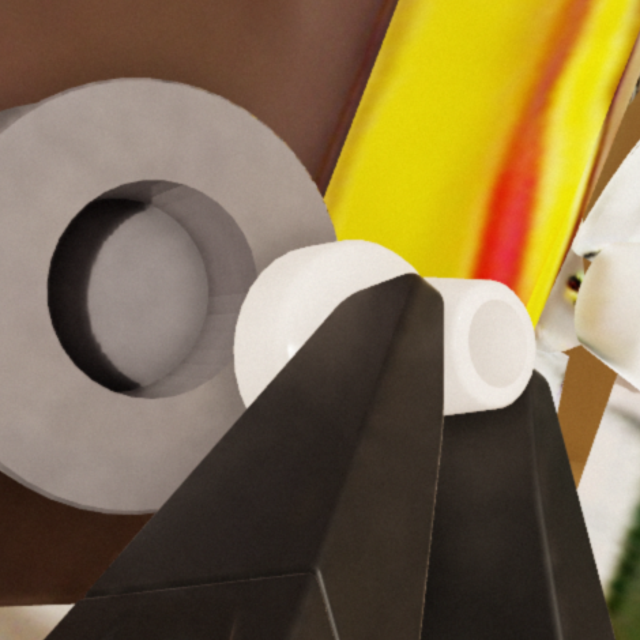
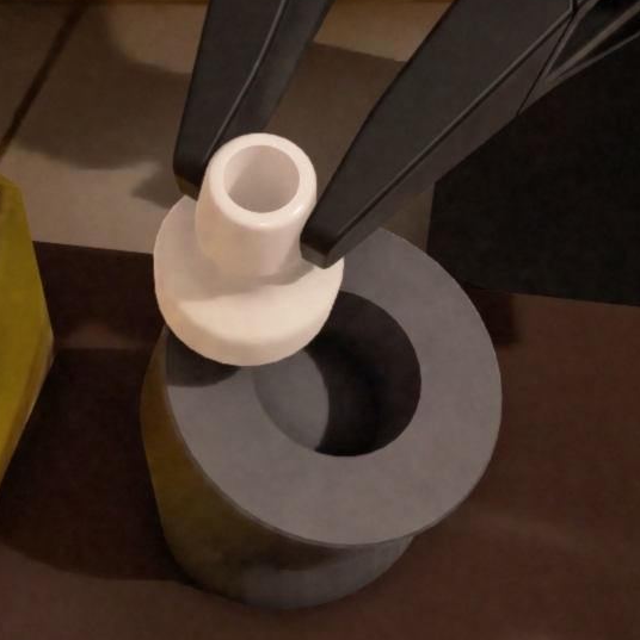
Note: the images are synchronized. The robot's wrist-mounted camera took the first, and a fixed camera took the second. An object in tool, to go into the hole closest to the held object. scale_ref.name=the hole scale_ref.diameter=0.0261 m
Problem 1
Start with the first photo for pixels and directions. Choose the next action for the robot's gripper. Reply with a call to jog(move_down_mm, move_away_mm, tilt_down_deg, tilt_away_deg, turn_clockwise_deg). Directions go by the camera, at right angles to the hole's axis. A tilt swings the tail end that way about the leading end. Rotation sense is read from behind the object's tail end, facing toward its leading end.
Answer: jog(-8.6, -16.0, 1, -10, 0)
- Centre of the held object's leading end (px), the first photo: [318, 350]
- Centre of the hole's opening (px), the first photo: [158, 287]
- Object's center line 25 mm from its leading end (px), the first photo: [473, 344]
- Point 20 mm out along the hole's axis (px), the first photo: [221, 276]
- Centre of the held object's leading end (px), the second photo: [244, 283]
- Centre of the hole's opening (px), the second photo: [336, 370]
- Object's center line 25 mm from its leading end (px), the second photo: [258, 193]
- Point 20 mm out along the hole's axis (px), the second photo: [387, 319]
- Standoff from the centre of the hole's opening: 10.2 mm
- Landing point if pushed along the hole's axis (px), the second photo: [228, 311]
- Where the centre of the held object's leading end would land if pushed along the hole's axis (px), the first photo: [281, 350]
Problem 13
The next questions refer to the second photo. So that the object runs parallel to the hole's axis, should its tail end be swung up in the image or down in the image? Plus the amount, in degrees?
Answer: Up, 1 deg
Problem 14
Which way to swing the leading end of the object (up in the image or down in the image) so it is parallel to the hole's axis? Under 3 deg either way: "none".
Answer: none
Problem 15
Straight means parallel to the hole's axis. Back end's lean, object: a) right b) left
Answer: b
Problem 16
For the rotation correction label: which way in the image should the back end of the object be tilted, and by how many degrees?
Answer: Right, 10°
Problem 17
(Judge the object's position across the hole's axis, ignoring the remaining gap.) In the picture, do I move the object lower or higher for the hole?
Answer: Move it lower in the picture.
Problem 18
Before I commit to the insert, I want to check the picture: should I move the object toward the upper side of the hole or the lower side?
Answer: Move it toward the lower side in the picture.
